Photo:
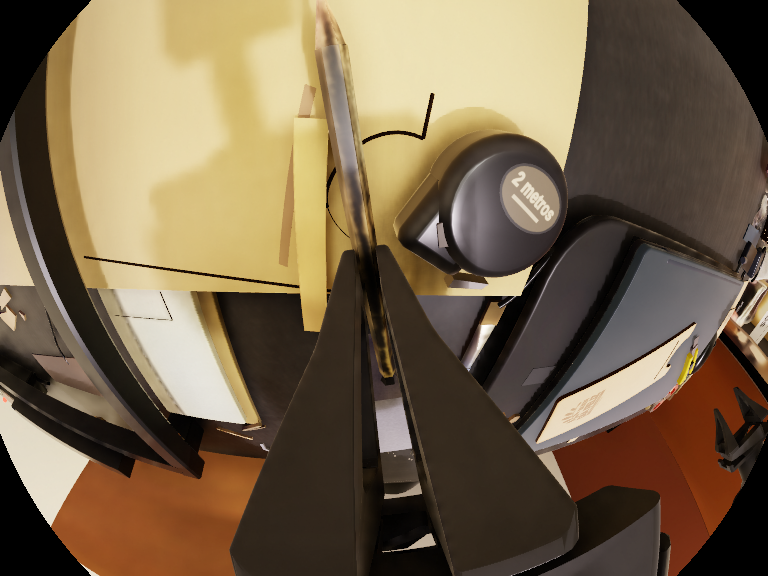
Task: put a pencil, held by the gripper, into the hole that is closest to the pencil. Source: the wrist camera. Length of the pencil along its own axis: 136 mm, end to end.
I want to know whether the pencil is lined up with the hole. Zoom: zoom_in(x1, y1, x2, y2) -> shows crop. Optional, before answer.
zoom_in(350, 290, 450, 390)
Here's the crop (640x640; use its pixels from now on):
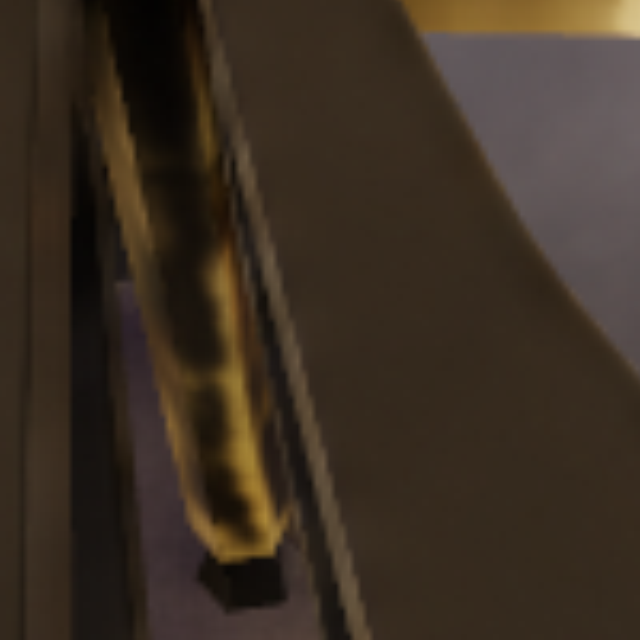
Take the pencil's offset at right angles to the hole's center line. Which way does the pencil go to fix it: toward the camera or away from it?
Toward the camera, 1.6 mm.
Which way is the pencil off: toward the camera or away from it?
Away from the camera, 1.6 mm.
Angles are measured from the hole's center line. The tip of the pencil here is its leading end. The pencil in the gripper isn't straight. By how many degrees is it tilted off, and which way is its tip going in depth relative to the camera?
7°, tip away from the camera
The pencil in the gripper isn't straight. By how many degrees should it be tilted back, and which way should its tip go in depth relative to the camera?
7°, tip toward the camera
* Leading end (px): (241, 521)
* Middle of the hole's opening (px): (250, 568)
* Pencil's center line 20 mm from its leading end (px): (210, 358)
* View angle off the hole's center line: 37 deg
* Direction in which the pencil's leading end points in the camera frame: [0.11, 0.74, 0.67]
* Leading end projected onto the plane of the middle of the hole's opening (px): (247, 550)
